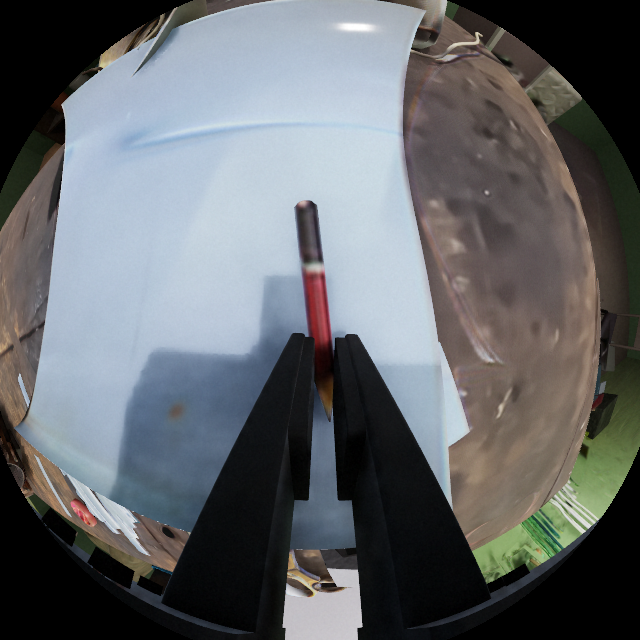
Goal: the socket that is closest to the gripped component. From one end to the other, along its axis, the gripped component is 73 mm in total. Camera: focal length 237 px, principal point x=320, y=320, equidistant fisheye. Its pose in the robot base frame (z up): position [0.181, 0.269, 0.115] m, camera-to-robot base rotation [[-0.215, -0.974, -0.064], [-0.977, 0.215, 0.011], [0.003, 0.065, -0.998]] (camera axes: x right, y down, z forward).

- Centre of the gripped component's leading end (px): x=329, y=421
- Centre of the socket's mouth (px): x=349, y=547
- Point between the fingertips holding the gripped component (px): x=324, y=368
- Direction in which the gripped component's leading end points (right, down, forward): [0.11, 0.99, 0.10]
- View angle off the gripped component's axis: 59.8 degrees
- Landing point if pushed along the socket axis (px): x=360, y=541
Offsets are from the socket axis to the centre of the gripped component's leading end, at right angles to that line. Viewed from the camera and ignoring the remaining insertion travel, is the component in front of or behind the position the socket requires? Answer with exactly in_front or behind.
behind
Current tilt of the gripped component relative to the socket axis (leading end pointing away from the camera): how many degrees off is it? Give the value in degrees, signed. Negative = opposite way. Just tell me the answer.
2.5
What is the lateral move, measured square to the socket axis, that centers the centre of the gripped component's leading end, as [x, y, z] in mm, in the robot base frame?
[0.0, 5.9, 2.7]
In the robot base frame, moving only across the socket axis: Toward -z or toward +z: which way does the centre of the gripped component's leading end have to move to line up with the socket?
+z
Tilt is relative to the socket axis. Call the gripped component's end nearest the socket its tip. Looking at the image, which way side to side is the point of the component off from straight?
Left
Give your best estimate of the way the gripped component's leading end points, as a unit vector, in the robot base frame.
[-0.99, 0.11, -0.03]
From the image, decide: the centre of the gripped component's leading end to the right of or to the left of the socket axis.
Right
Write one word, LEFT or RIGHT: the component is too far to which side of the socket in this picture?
RIGHT
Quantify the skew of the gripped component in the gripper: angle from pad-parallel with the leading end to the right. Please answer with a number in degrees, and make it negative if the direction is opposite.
7.5
